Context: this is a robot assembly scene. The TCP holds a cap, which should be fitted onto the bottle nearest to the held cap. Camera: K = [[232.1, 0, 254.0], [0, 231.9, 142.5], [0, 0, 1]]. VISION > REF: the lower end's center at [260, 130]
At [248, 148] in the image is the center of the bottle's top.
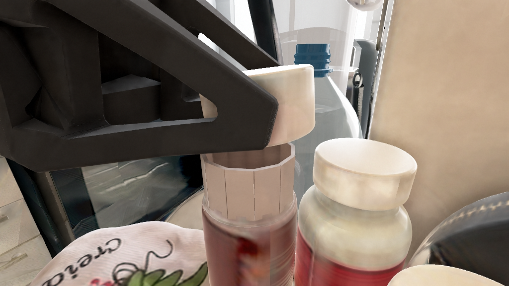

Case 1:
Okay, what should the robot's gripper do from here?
Swing the cap's tail end 6° right and 3° closer to the camera, pivoting on its lower end. Shift the cap 4.8 mm left and 6.0 mm closer to the camera. Then push it straight on.
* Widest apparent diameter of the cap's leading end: 107 px
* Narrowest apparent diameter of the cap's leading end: 31 px
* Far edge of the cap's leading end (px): [259, 118]
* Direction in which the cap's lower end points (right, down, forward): [0.12, 0.94, 0.33]
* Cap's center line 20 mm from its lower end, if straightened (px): [260, 75]
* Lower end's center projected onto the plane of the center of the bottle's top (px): [260, 142]
